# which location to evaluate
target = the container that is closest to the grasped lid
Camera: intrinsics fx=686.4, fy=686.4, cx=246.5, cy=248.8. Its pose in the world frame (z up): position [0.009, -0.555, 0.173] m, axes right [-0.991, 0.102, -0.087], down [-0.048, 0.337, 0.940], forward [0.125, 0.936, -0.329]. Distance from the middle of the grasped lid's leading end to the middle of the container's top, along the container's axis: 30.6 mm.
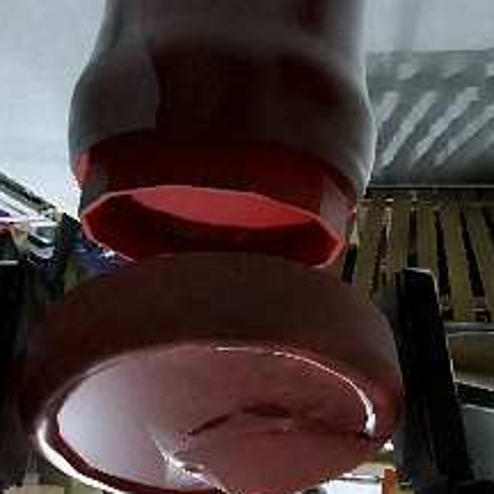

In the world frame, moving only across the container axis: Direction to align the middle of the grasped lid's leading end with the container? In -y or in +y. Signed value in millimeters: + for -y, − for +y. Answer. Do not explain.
-17
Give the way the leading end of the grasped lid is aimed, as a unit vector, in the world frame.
[0.16, 0.36, -0.92]
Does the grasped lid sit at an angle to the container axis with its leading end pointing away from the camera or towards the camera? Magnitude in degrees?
22.3° away
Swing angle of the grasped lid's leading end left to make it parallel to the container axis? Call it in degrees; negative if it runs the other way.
-5.3
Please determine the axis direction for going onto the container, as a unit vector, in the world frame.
[0.00, 0.00, -1.00]
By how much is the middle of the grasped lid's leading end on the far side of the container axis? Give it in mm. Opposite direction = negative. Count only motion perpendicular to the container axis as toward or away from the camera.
-18
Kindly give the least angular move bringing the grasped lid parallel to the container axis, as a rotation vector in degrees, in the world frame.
[-21, 9, 0]
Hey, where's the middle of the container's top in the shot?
(211, 241)
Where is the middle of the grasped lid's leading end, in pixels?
(213, 367)
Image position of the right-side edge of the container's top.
(340, 255)
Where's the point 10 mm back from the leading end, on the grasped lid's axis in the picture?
(214, 417)
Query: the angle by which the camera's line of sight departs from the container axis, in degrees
70.4
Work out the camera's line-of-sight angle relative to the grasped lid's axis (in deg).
58.7
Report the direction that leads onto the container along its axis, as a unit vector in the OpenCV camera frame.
[0.09, -0.94, 0.33]
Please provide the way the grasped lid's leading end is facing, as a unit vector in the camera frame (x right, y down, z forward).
[-0.04, -0.75, 0.66]
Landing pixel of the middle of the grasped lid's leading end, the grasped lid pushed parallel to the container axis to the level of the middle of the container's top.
(229, 211)
